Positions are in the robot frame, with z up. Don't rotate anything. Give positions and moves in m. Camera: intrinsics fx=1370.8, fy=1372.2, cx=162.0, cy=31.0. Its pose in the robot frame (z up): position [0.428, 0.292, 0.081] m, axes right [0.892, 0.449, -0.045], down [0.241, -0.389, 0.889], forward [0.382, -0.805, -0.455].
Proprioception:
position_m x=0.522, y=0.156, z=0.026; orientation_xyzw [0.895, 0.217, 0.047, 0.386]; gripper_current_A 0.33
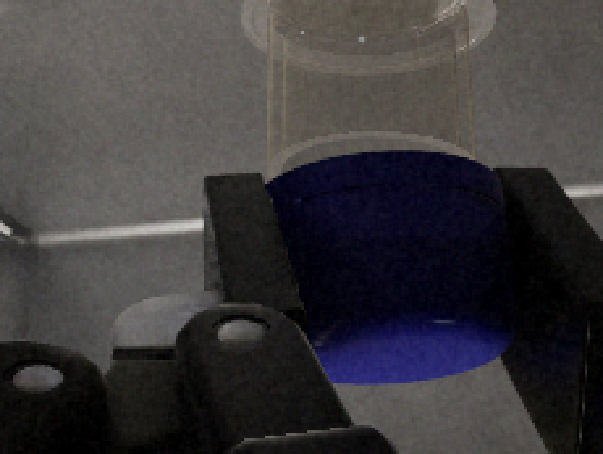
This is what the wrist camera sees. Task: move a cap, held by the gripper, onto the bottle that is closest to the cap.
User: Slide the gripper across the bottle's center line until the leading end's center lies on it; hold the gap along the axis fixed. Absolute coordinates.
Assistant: x=0.521, y=0.157, z=0.026

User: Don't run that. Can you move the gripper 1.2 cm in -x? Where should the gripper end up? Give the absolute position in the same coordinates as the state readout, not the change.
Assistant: x=0.510, y=0.156, z=0.026
